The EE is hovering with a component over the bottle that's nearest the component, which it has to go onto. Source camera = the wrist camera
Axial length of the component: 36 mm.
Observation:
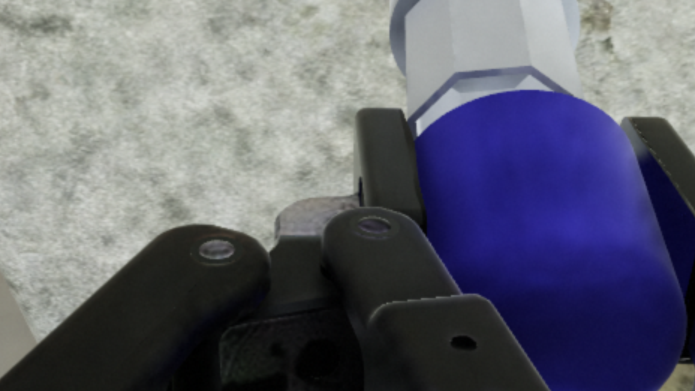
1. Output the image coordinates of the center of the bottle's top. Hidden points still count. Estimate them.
(496, 140)

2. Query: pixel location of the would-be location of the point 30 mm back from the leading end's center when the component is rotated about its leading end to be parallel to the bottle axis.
(536, 336)

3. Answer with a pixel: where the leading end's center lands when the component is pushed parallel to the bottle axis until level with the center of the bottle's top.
(505, 127)

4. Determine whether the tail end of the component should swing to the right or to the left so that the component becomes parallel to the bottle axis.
left

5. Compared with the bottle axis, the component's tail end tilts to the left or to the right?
right

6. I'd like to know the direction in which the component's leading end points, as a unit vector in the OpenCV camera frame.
[0.02, -0.64, 0.77]

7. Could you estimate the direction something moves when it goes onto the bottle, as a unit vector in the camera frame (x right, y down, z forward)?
[0.06, -0.64, 0.77]

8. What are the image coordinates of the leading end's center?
(514, 188)

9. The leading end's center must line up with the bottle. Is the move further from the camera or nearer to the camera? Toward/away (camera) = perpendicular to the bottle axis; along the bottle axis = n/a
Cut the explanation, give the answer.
further
